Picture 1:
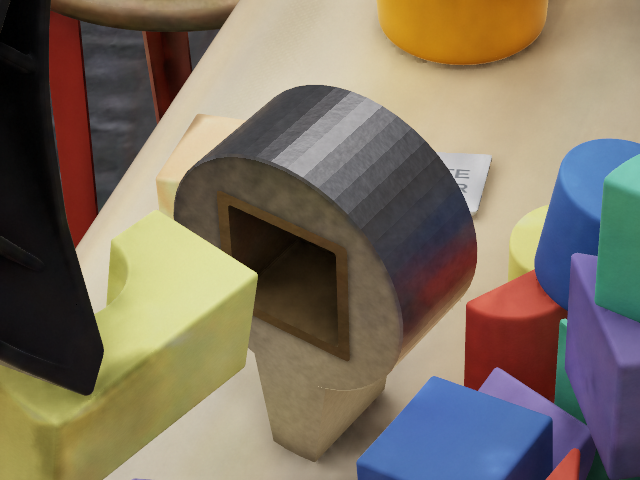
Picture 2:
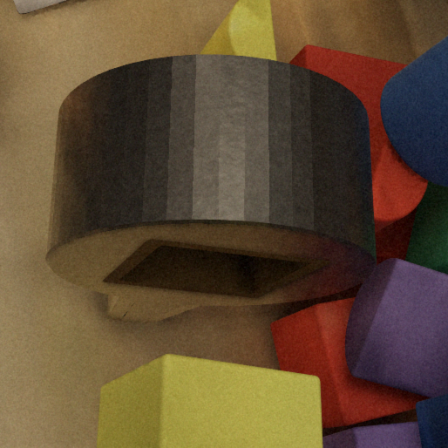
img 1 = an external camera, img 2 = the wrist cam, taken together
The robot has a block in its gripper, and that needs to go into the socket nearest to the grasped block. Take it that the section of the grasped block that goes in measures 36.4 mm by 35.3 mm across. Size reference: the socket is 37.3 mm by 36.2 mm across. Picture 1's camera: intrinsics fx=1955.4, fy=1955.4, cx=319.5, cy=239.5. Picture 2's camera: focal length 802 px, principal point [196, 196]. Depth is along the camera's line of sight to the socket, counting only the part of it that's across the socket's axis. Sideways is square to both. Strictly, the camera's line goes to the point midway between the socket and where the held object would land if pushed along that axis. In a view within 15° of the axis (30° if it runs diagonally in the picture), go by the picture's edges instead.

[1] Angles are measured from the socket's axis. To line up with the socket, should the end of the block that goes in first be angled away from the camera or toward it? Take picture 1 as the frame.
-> toward
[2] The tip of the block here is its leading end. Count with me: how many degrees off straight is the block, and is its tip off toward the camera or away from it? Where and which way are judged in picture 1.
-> 3 degrees, away from the camera.
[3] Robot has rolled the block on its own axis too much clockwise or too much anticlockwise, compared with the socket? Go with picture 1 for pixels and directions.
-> clockwise
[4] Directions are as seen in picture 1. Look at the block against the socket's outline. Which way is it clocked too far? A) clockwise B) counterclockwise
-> A
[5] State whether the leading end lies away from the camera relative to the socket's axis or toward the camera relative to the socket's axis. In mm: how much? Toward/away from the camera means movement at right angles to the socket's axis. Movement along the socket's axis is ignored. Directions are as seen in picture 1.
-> Toward, 8 mm
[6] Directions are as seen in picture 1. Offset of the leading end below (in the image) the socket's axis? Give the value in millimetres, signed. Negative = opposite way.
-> -13
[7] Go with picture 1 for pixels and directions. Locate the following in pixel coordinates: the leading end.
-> [202, 287]
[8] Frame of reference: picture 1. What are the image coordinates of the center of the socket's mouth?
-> [283, 276]
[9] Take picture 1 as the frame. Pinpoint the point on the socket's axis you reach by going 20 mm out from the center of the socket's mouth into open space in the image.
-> [240, 317]
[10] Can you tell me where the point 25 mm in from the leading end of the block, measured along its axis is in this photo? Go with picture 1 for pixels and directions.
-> [140, 332]
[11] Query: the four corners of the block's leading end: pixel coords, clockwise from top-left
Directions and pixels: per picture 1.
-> [156, 206], [260, 272], [247, 367], [147, 301]
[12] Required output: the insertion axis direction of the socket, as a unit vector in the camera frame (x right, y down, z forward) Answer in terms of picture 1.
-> [0.58, -0.55, 0.60]
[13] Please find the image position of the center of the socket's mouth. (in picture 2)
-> [210, 272]
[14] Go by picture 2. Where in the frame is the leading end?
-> [206, 379]
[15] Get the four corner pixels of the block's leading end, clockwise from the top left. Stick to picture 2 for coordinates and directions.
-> [99, 384], [165, 350], [322, 374], [238, 402]
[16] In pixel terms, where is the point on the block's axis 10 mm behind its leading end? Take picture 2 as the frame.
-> [205, 426]
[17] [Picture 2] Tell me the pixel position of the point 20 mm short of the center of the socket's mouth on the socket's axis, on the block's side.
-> [208, 353]
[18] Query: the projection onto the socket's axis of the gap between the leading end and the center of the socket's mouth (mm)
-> 28 mm
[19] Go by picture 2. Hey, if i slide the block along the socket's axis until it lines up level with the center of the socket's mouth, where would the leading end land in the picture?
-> [208, 255]
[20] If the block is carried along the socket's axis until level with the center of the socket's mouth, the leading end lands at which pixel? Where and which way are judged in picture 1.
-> [264, 230]
